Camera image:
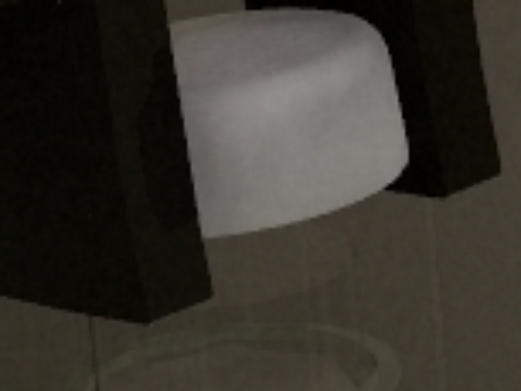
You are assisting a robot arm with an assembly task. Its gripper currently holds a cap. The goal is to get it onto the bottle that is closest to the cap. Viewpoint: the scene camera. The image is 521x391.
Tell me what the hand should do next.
Swing the cap's upper end 4 degrees right and 2 degrees to the near side, pivoting on its lower end. Move the cap 2 mm left. Then slide it straight on.
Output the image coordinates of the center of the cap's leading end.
(237, 187)
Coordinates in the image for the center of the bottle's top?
(221, 262)
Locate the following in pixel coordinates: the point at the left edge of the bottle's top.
(82, 275)
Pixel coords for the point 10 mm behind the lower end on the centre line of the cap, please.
(216, 70)
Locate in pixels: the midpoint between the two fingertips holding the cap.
(236, 235)
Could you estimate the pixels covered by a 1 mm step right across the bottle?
12.3
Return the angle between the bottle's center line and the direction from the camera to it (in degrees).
72
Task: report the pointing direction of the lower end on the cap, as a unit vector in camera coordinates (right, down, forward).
[0.13, 0.94, 0.32]
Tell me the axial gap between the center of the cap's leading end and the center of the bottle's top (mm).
6
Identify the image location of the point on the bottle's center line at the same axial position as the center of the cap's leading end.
(213, 188)
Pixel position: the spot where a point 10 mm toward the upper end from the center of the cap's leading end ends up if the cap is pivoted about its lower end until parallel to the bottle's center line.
(226, 70)
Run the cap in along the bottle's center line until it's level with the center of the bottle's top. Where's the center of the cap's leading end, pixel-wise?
(244, 262)
